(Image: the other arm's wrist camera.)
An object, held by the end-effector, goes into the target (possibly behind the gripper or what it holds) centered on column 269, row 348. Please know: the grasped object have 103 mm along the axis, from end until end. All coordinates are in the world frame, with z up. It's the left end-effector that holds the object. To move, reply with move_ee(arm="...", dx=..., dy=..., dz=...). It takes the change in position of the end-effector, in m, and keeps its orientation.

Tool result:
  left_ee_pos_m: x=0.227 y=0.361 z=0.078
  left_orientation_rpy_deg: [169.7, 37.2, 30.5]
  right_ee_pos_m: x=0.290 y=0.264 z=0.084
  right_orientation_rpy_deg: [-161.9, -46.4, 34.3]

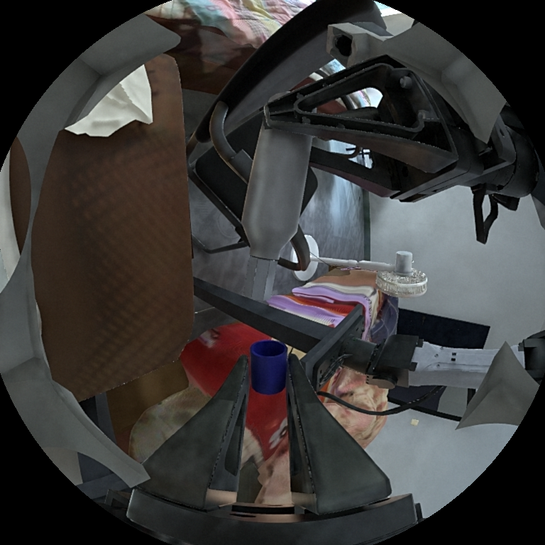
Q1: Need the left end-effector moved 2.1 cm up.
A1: move_ee(arm="left", dx=0.000, dy=0.000, dz=0.021)
